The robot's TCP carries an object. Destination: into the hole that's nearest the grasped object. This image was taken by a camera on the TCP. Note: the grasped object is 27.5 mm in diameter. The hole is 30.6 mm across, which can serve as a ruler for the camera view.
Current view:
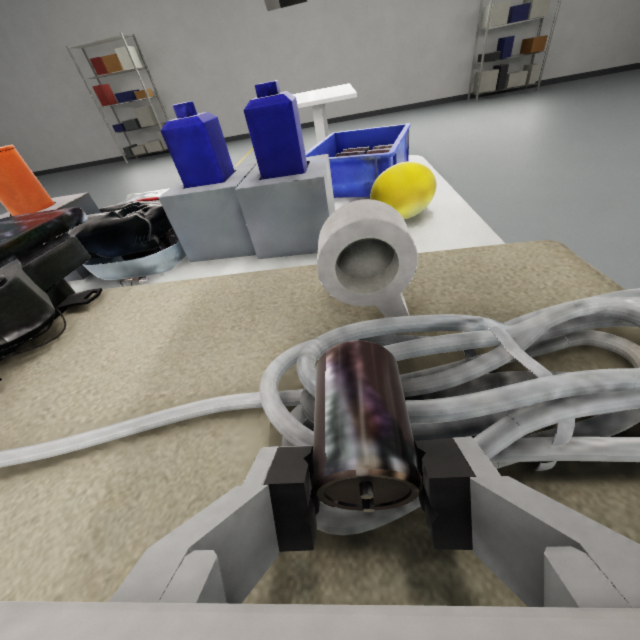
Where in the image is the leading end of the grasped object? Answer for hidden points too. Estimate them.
(355, 365)
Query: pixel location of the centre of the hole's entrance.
(366, 267)
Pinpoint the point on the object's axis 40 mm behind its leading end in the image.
(366, 491)
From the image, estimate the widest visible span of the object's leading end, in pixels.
78 px
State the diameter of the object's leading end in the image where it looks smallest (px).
50 px
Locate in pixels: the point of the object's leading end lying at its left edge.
(317, 369)
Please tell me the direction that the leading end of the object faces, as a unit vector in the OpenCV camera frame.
[0.02, -0.67, 0.74]
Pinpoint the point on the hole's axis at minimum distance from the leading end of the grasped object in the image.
(382, 357)
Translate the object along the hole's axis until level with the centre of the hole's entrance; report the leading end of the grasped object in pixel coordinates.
(348, 274)
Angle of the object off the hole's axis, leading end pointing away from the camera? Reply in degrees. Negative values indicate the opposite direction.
-1
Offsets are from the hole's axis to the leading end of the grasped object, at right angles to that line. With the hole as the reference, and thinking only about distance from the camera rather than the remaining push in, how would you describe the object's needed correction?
Closer to the camera
